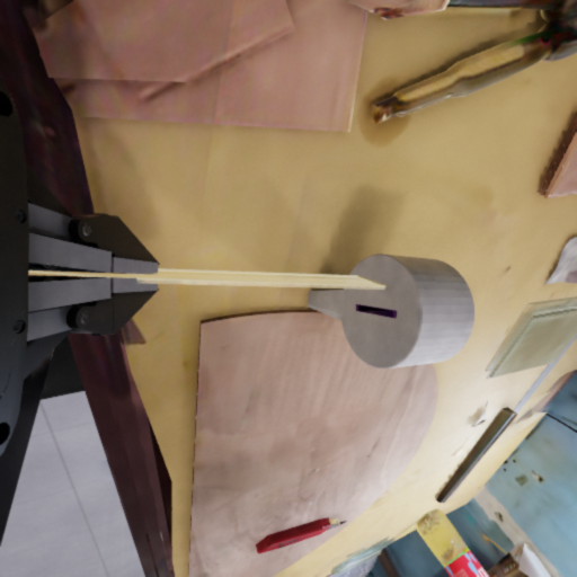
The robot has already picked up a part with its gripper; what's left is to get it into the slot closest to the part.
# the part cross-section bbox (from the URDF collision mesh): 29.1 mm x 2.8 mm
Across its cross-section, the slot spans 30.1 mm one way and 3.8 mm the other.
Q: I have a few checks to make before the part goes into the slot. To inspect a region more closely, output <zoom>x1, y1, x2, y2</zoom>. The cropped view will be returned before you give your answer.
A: <zoom>170, 170, 410, 410</zoom>
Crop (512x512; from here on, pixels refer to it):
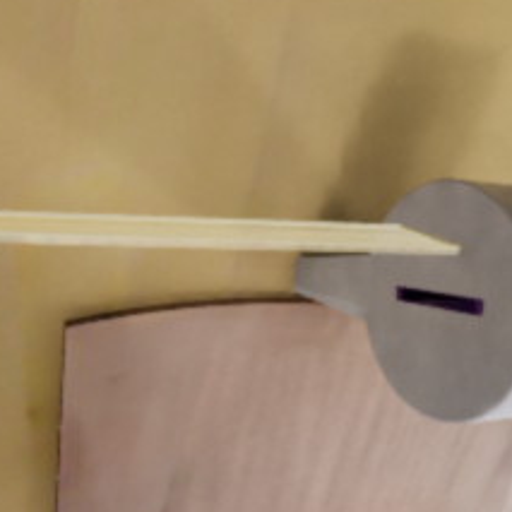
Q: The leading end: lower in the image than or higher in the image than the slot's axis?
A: Higher
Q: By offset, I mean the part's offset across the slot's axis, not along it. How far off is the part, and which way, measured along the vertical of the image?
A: 17 mm toward the top
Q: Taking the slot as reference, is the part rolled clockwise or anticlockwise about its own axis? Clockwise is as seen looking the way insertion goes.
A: Clockwise
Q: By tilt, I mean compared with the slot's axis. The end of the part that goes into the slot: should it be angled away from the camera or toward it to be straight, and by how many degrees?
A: Away from the camera, 11°
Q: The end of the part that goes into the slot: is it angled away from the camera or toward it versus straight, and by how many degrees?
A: Toward the camera, 11°
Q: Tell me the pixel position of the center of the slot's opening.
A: (436, 299)
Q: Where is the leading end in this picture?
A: (432, 238)
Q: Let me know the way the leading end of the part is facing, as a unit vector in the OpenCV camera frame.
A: [0.96, 0.02, 0.28]
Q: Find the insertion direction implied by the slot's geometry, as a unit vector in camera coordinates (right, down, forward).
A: [0.89, 0.03, 0.46]
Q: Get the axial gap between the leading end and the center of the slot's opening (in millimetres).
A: 4 mm
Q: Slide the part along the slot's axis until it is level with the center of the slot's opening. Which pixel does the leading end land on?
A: (442, 239)
